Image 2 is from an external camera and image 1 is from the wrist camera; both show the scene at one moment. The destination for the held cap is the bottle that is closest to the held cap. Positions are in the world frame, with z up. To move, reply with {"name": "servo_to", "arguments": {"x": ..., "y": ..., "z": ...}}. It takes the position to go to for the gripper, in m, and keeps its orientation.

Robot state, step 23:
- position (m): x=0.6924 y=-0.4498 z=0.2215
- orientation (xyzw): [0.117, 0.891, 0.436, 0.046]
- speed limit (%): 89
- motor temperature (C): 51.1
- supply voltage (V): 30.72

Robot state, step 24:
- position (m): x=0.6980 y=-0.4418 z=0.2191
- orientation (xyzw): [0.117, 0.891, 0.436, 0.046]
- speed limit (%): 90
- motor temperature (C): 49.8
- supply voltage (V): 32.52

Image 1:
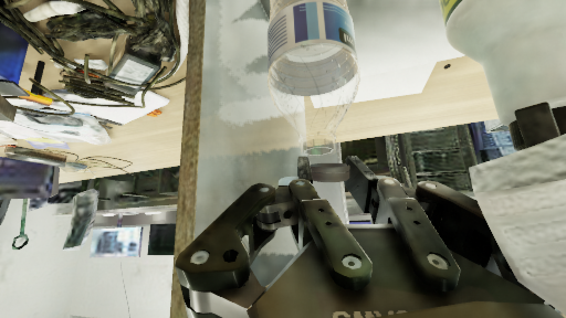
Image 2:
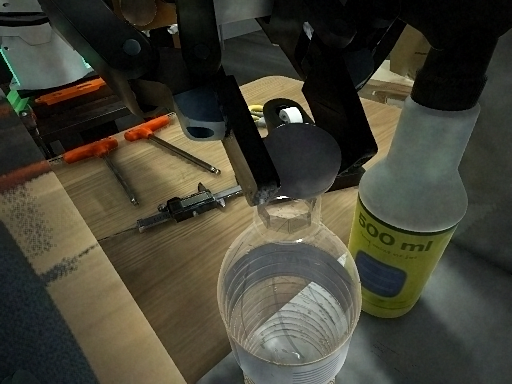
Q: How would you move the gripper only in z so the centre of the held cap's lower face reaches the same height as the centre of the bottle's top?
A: {"name": "servo_to", "arguments": {"x": 0.6980, "y": -0.4418, "z": 0.2086}}
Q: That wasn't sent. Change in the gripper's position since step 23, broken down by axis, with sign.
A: x=0.0056 y=0.0080 z=-0.0024
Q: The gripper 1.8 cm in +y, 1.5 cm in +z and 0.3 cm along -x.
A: {"name": "servo_to", "arguments": {"x": 0.6950, "y": -0.4238, "z": 0.2341}}
